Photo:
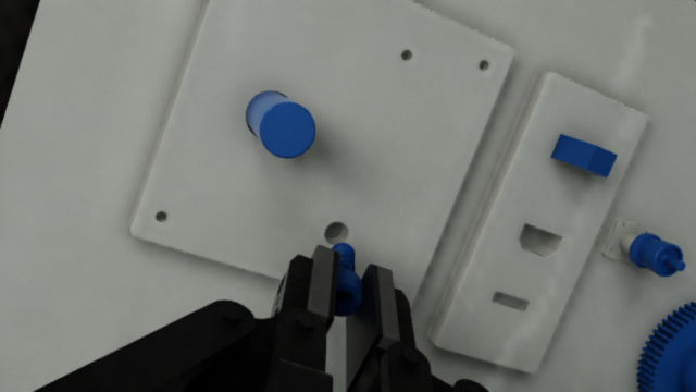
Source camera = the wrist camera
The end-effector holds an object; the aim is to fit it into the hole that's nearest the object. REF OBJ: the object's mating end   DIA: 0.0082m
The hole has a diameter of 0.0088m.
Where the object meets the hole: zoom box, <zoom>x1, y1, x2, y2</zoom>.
<zoom>270, 200, 400, 330</zoom>
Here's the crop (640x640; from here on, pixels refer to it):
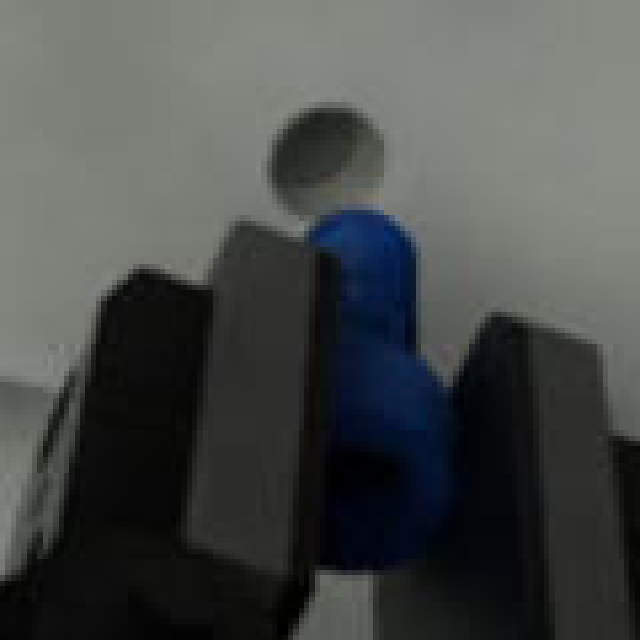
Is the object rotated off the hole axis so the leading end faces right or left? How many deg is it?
Right, 13°
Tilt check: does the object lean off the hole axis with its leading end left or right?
Right
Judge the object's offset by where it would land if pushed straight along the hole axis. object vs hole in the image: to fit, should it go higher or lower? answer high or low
high
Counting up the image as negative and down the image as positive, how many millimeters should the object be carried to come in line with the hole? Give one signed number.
-1.7 mm
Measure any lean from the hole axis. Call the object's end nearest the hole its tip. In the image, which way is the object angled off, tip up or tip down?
Tip up
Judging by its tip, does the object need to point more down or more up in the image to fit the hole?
down
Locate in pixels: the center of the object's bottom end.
(359, 256)
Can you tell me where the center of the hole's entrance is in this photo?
(328, 165)
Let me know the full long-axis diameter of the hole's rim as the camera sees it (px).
119 px
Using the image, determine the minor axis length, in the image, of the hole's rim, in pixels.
110 px
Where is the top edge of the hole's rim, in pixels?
(328, 107)
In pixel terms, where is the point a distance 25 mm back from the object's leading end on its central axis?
(354, 463)
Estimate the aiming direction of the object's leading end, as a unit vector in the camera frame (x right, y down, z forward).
[0.00, -0.44, 0.90]
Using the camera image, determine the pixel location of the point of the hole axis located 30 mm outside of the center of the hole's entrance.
(425, 290)
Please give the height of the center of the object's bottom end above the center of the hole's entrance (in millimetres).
16.7 mm
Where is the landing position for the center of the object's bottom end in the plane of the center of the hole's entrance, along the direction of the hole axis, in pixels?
(309, 188)
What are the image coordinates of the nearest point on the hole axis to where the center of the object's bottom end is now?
(379, 231)
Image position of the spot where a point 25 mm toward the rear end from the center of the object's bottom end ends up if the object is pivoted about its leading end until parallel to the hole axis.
(447, 378)
